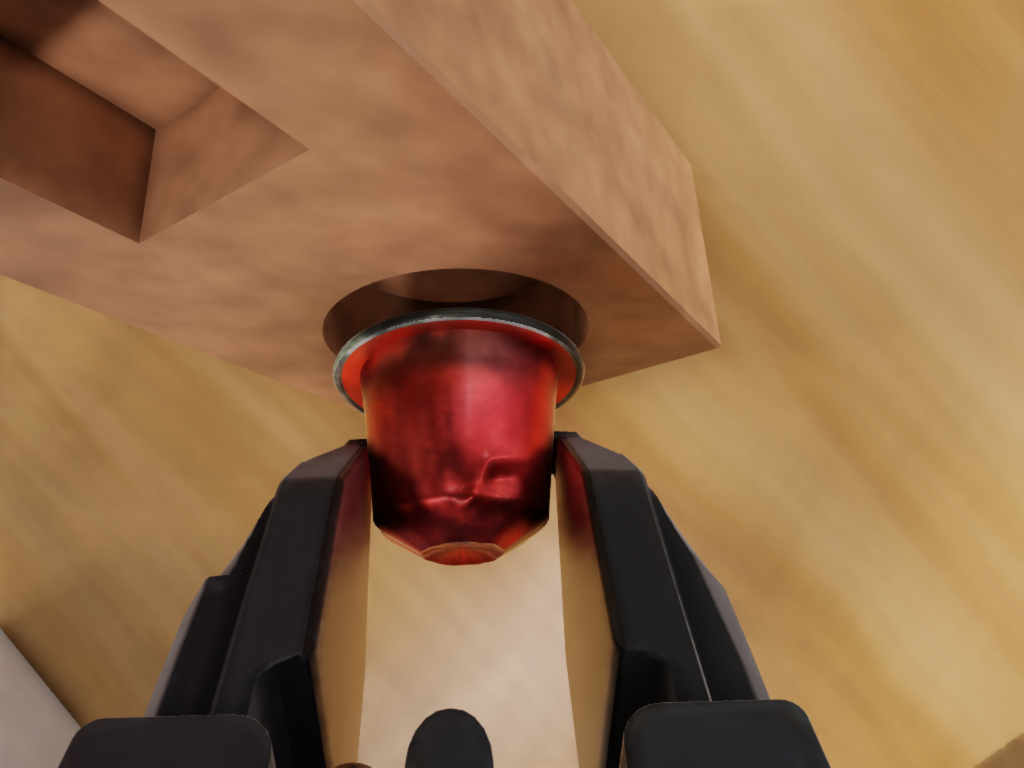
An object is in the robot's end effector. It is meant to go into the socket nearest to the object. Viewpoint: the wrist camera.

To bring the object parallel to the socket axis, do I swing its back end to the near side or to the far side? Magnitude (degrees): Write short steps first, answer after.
Leading end at (459, 373)
20 mm back along its center line: (462, 500)
If it were straight, that would be at (463, 504)
The difference has a component of 3.5 px to the near side
At about 1.78 px/mm, that's 3.5 / 1.78 = 2.0 mm
Its back end leans asin(2.0 / 20) = 6° that way, so its leading end points to the far side
So: 6° to the far side

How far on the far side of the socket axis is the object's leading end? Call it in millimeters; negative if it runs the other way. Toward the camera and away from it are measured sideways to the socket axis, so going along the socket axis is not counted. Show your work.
Leading end at (459, 373), socket at (457, 336)
Gap along the axis ≈ 4.6 mm
Pushed straight in, it lands at (459, 346)
Its miss has a component of 9.6 px to the far side
Scale that way ≈ 2.89 px/mm
Offset = 9.6 / 2.89 = 3.3 mm
So: 3.3

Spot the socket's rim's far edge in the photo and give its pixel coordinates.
(458, 386)

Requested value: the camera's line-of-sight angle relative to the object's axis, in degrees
61

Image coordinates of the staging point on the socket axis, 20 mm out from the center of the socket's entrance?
(460, 466)

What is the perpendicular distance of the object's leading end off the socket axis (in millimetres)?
3.3
